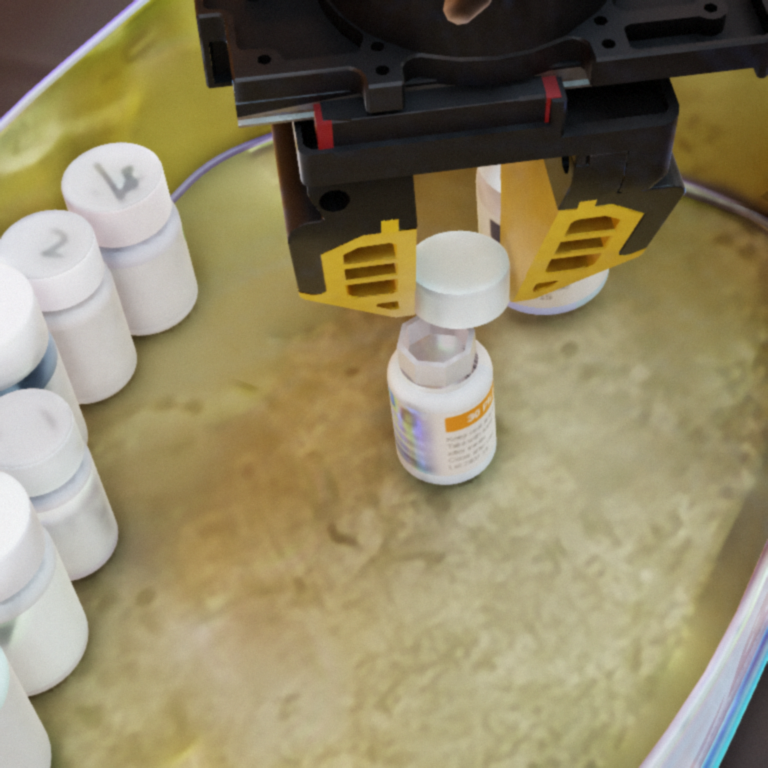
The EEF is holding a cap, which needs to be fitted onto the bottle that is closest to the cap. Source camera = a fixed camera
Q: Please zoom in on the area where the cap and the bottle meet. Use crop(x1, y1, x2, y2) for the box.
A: crop(370, 220, 590, 440)
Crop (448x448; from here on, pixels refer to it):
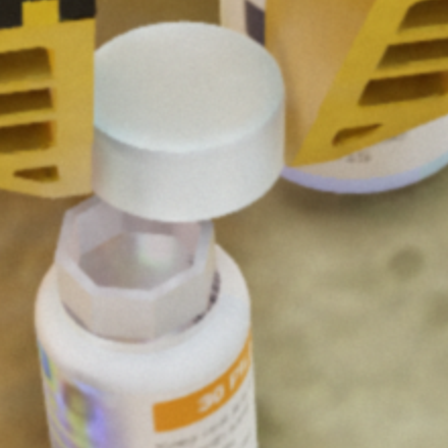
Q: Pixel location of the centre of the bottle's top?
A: (135, 241)
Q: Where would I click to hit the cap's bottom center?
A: (181, 157)
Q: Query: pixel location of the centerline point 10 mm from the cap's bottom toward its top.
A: (179, 89)
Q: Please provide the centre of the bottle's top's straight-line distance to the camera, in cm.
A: 36.8 cm
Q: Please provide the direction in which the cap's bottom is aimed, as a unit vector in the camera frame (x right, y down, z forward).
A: [0.05, 0.73, 0.68]
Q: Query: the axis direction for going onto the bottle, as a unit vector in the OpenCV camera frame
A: [0.09, 0.64, 0.76]
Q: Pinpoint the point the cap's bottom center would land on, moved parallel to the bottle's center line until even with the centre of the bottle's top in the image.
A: (183, 186)
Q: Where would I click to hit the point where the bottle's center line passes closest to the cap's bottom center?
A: (132, 211)
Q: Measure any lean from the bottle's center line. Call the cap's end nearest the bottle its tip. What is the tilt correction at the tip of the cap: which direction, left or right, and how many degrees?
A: Right, 2°
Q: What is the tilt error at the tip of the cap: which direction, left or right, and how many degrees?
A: Left, 2°
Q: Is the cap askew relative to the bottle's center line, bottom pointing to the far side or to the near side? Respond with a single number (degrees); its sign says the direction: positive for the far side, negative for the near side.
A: -7
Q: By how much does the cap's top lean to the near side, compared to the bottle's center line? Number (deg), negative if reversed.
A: -7
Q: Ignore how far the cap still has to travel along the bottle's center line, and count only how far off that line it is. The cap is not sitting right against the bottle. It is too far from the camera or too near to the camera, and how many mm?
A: Too far from the camera, by 7.9 mm.
